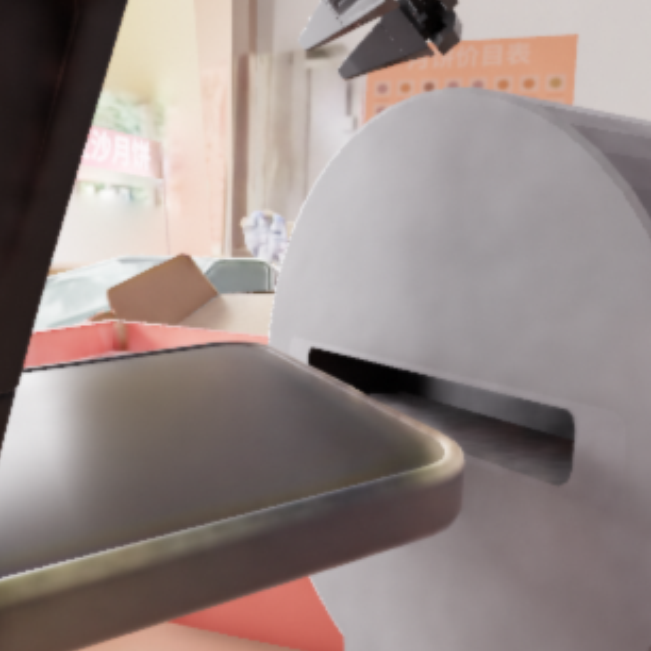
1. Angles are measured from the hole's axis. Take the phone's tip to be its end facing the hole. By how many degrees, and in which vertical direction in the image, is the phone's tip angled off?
6° up
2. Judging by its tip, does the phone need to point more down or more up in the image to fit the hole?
down
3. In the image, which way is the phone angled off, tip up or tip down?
Tip up
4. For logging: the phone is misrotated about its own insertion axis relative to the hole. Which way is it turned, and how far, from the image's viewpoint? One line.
clockwise 7 degrees
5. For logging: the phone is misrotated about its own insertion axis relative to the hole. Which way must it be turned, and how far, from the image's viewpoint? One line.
counterclockwise 7 degrees
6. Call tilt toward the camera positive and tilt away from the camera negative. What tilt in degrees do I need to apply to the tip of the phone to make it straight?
-2°
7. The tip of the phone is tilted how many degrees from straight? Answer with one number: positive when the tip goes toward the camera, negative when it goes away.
+2°
